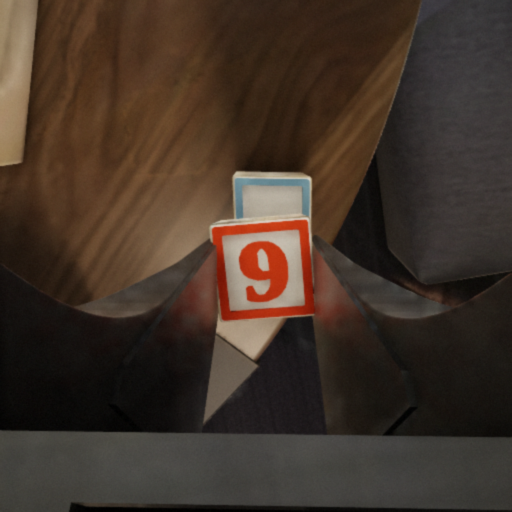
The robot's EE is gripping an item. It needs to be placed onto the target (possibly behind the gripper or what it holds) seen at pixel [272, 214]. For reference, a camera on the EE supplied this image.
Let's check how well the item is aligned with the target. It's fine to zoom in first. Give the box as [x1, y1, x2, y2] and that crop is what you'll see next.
[120, 120, 380, 380]
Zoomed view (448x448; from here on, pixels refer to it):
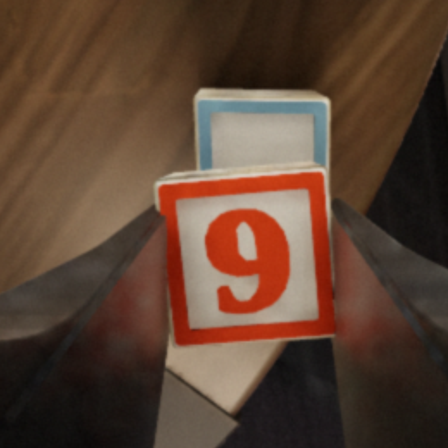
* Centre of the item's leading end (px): (249,238)
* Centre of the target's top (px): (263,163)
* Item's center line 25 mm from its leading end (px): (247,262)
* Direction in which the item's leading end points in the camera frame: [0.03, -0.16, 0.99]
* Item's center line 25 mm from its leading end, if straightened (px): (249,279)
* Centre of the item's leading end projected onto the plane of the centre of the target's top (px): (249,220)

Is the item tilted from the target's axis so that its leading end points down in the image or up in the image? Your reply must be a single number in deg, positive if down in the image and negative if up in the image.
7

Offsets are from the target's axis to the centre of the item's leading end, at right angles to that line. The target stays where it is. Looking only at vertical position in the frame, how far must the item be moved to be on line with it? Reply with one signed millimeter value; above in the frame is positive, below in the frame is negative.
+13.1 mm

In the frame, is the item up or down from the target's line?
It's down from the line in the frame.

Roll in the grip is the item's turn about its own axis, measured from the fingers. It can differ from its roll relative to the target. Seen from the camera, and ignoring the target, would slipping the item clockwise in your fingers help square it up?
Yes

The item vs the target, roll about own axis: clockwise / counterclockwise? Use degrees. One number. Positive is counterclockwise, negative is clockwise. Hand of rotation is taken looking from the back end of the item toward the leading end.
5

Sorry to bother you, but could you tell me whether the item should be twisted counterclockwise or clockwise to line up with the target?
Clockwise
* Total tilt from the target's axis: 7°
